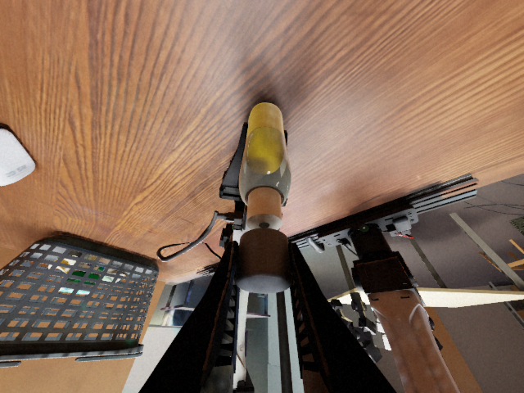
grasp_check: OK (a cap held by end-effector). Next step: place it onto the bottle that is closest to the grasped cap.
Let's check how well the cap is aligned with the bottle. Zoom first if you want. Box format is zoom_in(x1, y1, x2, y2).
zoom_in(220, 200, 350, 330)
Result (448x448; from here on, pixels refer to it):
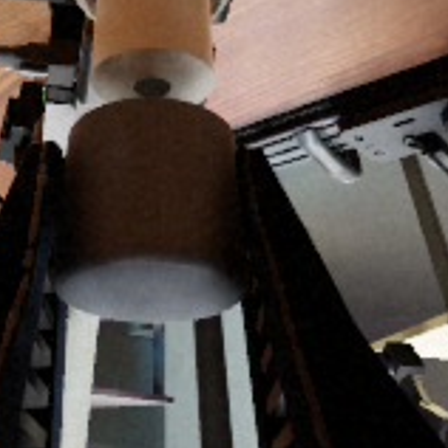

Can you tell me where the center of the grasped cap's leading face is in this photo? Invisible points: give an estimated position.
(151, 145)

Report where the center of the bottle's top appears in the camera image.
(152, 87)

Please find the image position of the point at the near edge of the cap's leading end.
(151, 97)

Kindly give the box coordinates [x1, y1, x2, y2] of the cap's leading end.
[67, 97, 235, 185]

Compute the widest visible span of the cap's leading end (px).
168

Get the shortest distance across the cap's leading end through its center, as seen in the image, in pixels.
88

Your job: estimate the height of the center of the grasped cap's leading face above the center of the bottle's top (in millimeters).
13

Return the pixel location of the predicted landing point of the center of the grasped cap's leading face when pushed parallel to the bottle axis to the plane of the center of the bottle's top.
(151, 85)

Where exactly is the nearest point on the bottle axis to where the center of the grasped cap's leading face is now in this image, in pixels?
(151, 147)

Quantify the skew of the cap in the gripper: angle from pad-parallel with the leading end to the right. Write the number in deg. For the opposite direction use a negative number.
-0.3

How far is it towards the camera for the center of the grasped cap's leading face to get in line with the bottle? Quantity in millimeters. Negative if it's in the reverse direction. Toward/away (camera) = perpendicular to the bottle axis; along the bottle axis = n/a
-1

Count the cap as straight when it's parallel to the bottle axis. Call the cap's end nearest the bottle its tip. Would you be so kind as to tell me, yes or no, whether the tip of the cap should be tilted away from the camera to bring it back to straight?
No

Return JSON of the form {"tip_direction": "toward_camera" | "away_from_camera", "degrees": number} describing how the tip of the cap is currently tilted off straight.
{"tip_direction": "away_from_camera", "degrees": 5.2}

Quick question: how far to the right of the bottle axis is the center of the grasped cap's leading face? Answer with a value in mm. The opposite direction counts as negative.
0
